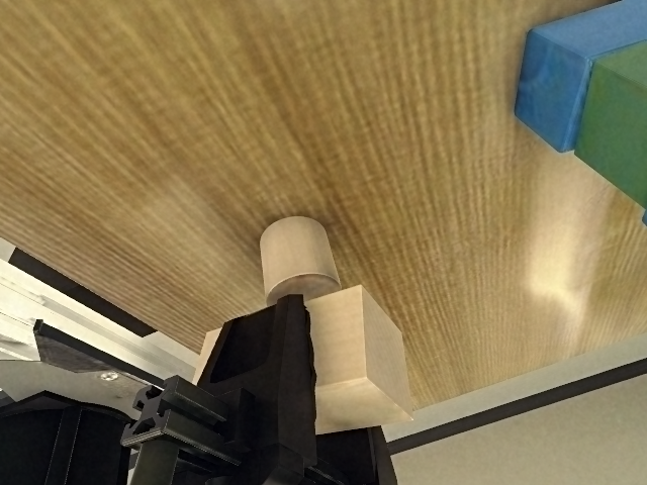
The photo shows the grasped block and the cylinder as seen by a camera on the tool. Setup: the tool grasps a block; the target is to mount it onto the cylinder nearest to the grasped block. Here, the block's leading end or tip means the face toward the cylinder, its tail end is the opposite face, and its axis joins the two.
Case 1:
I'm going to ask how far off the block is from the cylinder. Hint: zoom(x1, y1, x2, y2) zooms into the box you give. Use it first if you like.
zoom(170, 170, 480, 480)
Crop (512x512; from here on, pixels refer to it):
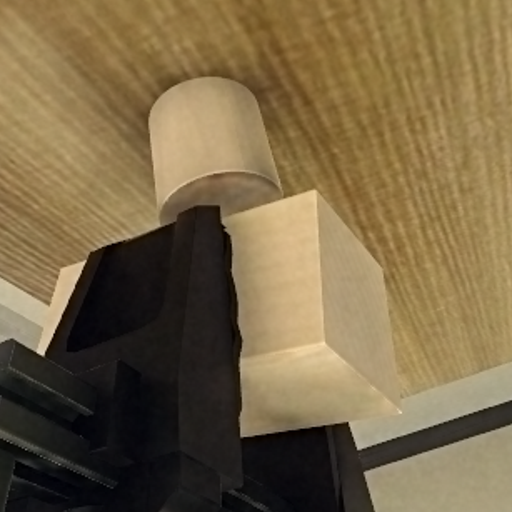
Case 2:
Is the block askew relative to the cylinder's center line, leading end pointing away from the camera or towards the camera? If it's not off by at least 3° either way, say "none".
none
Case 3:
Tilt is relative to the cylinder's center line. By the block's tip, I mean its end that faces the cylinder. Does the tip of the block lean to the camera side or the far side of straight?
It leans to the far side, by 2.3°.
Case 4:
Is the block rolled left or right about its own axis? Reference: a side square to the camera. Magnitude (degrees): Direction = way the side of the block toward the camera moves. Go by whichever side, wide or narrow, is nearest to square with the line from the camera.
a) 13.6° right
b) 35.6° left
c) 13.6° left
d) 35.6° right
b
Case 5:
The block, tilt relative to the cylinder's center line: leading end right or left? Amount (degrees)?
Right, 13.7°
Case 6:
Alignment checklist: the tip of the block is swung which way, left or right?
right
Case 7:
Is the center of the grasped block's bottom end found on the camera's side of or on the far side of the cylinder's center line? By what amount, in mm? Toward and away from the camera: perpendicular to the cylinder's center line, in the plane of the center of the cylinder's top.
Camera's side, 1 mm
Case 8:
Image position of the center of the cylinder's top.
(222, 212)
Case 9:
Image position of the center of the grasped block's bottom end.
(217, 267)
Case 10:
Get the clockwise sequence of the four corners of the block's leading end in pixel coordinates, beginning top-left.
(60, 267), (320, 185), (383, 267), (143, 326)
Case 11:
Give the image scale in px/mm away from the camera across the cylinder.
2.5
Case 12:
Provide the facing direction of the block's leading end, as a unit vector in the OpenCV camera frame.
[0.05, -0.71, 0.71]
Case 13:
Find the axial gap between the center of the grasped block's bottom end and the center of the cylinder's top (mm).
14 mm
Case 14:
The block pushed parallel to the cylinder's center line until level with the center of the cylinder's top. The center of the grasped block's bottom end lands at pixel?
(208, 213)
